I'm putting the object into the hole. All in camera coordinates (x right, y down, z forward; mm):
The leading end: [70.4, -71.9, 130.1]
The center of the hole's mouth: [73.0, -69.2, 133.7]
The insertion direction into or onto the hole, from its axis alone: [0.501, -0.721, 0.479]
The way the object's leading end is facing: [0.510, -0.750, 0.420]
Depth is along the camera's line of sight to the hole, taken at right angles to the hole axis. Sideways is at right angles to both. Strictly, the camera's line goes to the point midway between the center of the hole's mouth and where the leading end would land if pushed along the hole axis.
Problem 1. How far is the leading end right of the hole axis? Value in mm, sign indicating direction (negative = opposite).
-2.6

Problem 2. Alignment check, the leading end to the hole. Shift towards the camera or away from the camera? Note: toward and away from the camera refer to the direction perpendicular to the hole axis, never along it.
Away

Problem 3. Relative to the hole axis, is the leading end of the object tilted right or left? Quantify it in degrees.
0°

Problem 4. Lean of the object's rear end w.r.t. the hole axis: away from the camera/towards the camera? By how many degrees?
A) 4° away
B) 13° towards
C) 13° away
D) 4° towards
A
